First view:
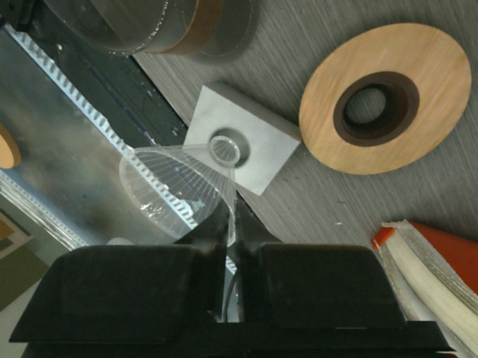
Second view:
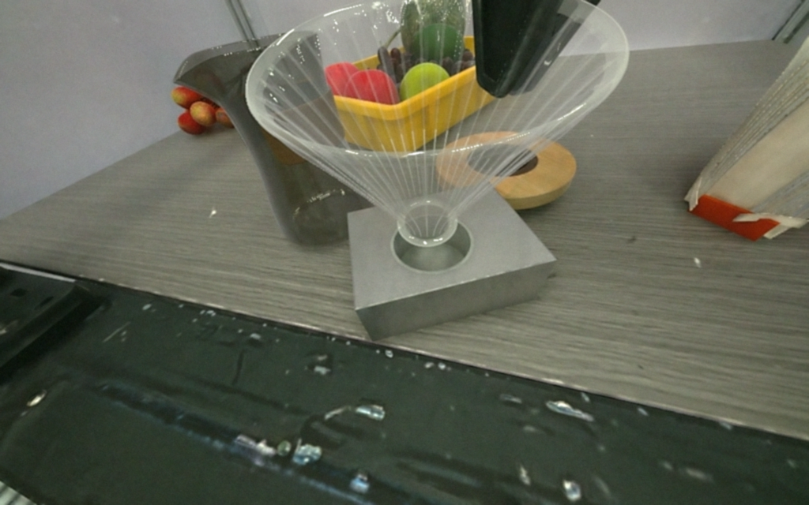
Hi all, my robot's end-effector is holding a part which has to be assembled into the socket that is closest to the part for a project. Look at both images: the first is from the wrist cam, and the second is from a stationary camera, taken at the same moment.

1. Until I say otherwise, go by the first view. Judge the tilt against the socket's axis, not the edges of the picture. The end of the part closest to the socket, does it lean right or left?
It leans right.

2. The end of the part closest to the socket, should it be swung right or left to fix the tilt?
It should be swung left.

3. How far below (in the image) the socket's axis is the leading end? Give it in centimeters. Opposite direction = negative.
-0.35

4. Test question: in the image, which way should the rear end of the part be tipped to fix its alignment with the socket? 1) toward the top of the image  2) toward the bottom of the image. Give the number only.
1

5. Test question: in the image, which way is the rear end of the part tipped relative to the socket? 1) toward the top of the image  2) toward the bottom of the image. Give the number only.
2
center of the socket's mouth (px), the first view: (228, 149)
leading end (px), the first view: (224, 150)
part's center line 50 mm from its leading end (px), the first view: (198, 181)
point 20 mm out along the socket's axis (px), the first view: (221, 157)
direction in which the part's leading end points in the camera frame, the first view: [0.39, -0.61, 0.69]
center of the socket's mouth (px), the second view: (431, 240)
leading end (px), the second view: (426, 222)
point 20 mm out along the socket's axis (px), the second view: (430, 214)
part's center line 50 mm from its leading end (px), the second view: (424, 142)
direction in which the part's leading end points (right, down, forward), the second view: [0.10, 0.51, 0.86]
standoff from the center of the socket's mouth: 1.18 cm
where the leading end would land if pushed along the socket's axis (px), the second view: (427, 237)
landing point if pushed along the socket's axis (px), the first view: (228, 146)
